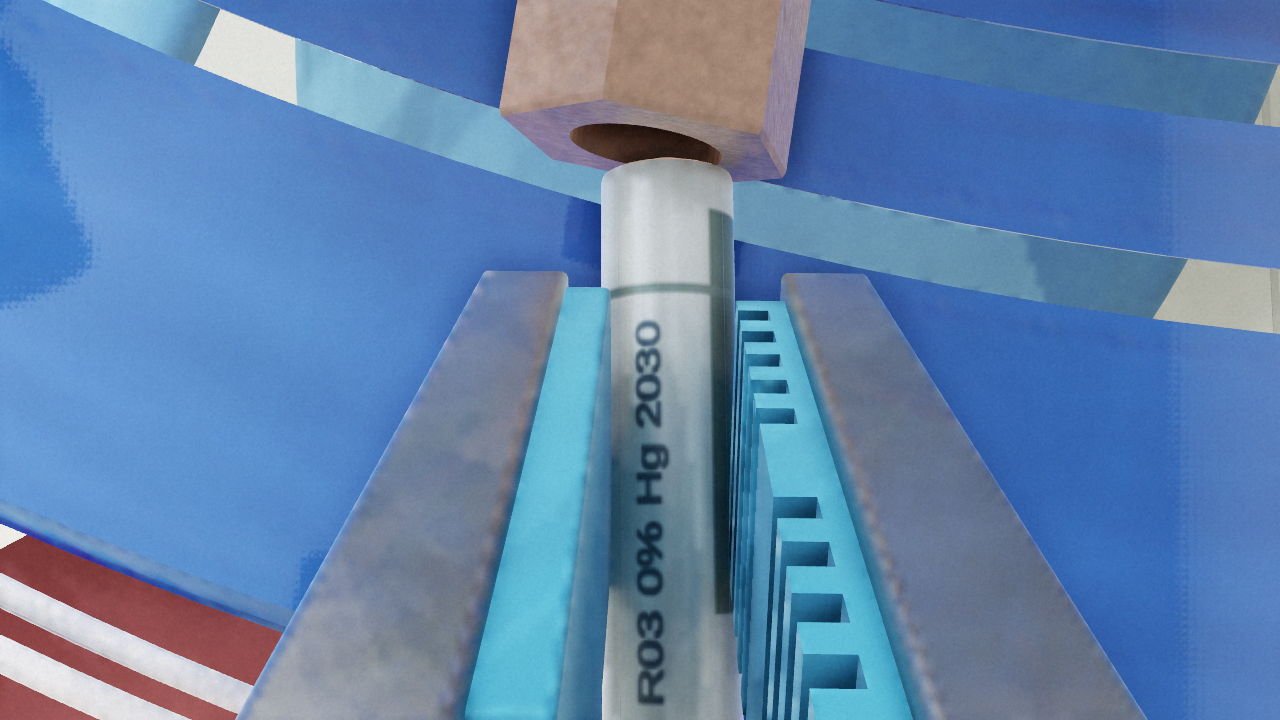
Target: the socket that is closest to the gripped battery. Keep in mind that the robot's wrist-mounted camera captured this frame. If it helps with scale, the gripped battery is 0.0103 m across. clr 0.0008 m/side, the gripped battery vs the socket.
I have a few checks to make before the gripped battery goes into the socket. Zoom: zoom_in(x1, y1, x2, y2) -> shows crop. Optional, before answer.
zoom_in(320, 0, 960, 640)
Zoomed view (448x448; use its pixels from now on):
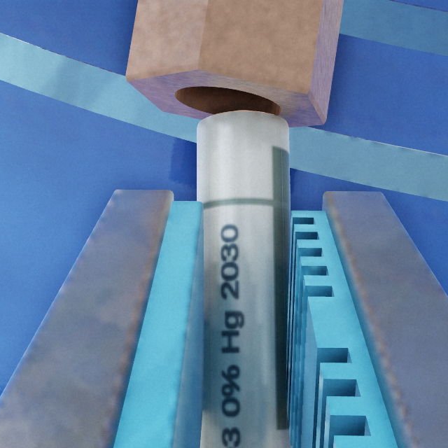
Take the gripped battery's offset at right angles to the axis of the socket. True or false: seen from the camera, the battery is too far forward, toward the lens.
False
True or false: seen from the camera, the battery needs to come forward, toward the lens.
True
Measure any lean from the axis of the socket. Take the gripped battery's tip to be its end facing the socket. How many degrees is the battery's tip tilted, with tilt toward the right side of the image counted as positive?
-9°
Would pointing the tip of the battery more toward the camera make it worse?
No
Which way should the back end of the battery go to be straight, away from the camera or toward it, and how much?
Away from the camera, 4 degrees.
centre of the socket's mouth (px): (228, 103)
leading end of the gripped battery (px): (242, 114)
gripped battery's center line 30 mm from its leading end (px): (245, 385)
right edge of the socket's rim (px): (281, 112)
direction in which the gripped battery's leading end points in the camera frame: [-0.01, -0.99, 0.15]
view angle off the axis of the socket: 75 deg
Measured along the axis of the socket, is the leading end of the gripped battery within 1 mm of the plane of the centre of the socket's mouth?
yes
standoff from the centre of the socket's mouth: 1 mm
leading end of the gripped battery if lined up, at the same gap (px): (227, 108)
